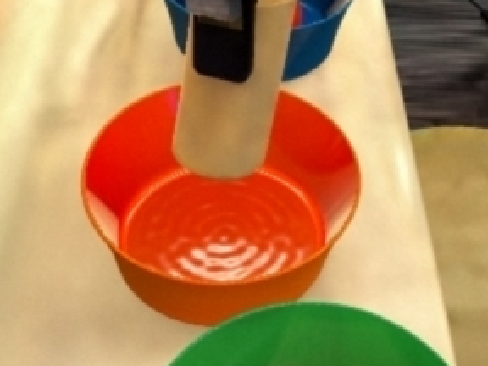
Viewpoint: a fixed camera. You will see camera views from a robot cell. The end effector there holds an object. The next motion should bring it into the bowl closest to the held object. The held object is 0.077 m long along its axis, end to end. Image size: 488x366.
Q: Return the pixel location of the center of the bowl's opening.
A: (226, 169)
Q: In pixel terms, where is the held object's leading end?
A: (219, 152)
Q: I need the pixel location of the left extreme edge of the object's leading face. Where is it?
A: (171, 148)
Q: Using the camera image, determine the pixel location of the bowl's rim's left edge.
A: (87, 168)
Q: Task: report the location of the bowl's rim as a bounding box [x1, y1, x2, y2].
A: [87, 82, 356, 281]
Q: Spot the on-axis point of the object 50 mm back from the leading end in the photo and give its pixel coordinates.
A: (235, 47)
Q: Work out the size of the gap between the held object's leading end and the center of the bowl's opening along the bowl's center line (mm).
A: 18.7 mm
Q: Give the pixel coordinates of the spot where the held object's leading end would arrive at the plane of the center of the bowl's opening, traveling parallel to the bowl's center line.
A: (218, 182)
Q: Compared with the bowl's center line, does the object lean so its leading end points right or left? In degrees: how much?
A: left, 6.2 degrees
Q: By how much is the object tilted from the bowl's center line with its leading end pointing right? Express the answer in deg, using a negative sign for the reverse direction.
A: -6.2
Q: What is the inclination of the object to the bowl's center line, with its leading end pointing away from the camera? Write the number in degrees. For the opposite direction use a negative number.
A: -11.2
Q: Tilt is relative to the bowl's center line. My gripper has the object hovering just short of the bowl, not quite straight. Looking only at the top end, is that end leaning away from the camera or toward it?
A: Away from the camera.
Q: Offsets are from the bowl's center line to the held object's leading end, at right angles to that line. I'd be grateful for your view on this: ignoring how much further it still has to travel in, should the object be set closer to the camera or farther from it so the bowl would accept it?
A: farther
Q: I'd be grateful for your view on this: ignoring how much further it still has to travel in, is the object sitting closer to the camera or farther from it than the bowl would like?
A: closer
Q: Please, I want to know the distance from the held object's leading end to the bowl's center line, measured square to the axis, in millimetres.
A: 8.6 mm
